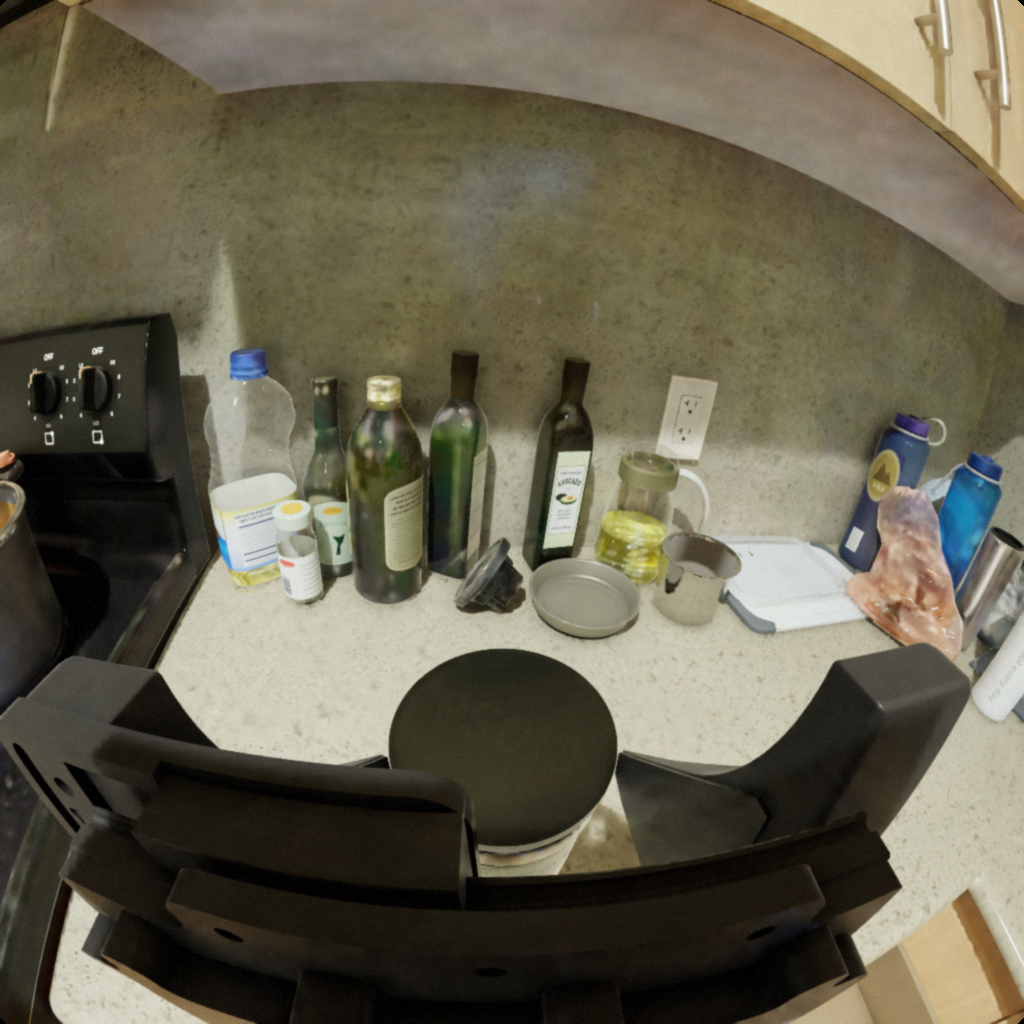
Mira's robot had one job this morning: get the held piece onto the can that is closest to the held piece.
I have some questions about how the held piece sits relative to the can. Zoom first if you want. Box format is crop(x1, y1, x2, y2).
crop(310, 580, 690, 960)
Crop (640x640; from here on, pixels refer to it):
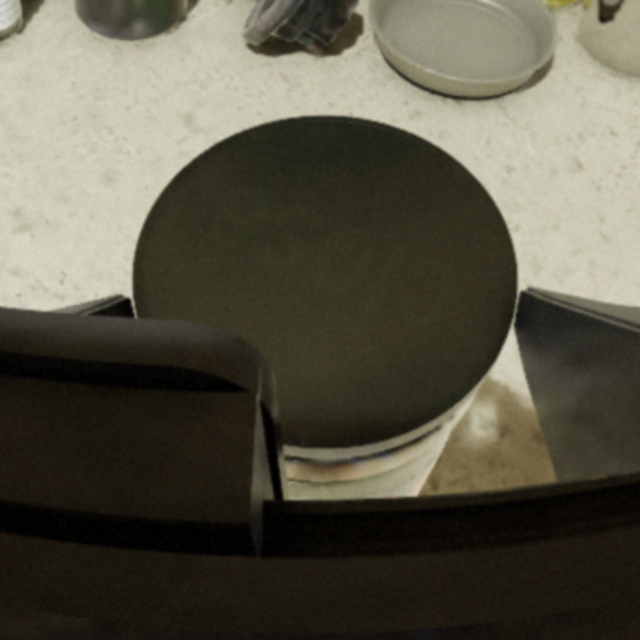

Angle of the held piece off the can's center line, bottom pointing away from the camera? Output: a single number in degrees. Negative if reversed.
+8

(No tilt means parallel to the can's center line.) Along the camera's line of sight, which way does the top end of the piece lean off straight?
Toward the camera

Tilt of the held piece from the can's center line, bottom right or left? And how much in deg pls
4 deg right

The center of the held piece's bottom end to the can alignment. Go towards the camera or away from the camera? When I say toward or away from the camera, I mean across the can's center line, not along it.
towards

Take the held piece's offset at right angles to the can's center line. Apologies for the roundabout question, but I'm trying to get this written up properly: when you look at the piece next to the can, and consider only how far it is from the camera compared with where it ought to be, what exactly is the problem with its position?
It's too far from the camera
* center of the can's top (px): [320, 308]
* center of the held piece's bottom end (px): [325, 282]
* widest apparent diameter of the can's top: 346 px
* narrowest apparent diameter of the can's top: 278 px
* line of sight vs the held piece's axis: 26 deg
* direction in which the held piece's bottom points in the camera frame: [-0.01, 0.81, 0.59]
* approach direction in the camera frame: [-0.10, 0.87, 0.48]
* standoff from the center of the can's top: 8 mm
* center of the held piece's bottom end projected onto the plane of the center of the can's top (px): [321, 302]
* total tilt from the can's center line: 9 deg
